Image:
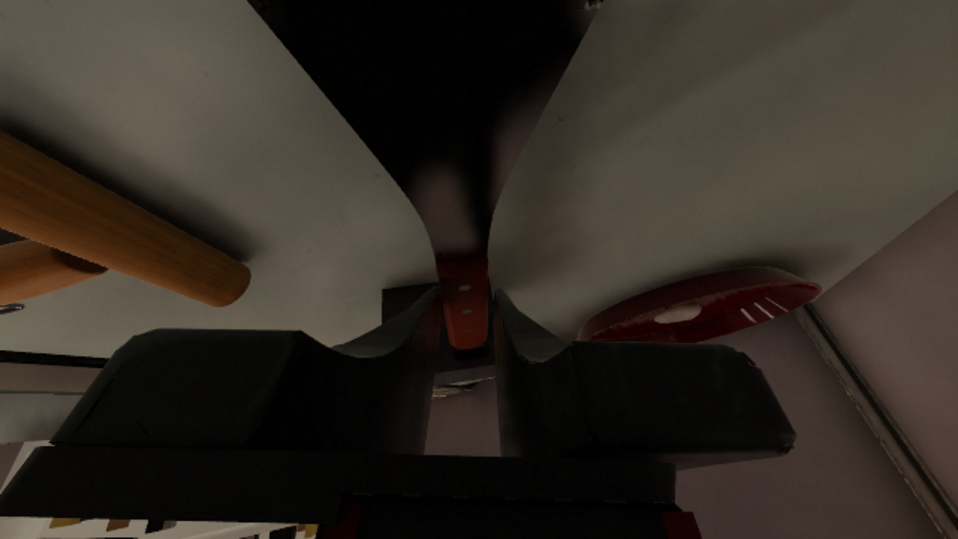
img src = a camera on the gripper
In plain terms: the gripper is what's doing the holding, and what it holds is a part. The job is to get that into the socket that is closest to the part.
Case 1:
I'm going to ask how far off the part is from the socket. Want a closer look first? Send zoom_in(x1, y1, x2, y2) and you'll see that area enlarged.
zoom_in(410, 240, 560, 390)
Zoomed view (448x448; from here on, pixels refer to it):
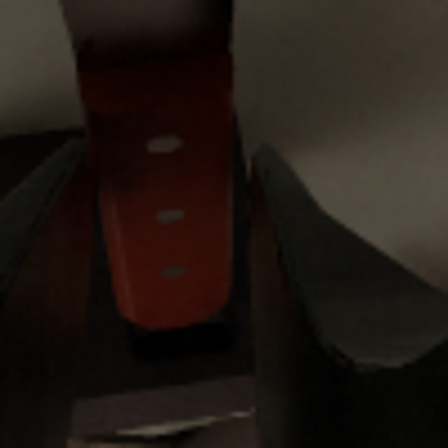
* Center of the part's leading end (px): (173, 297)
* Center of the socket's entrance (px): (181, 322)
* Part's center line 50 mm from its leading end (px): (167, 224)
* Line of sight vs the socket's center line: 14 deg
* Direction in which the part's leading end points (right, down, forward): [-0.01, 0.49, 0.87]
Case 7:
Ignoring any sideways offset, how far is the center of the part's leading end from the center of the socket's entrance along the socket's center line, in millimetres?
Can't tell exactly when looking along the axis: probably 7 to 32 mm. A side view would settle it.
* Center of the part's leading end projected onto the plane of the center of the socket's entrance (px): (174, 311)
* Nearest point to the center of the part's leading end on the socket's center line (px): (180, 309)
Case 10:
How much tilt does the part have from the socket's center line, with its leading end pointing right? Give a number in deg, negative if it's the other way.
-1
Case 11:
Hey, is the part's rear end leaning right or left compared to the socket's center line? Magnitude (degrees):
Right, 1 deg
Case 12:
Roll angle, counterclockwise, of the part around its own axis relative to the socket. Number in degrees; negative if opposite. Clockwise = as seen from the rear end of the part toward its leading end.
+1
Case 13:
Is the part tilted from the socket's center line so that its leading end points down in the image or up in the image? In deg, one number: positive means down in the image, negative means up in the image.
+1
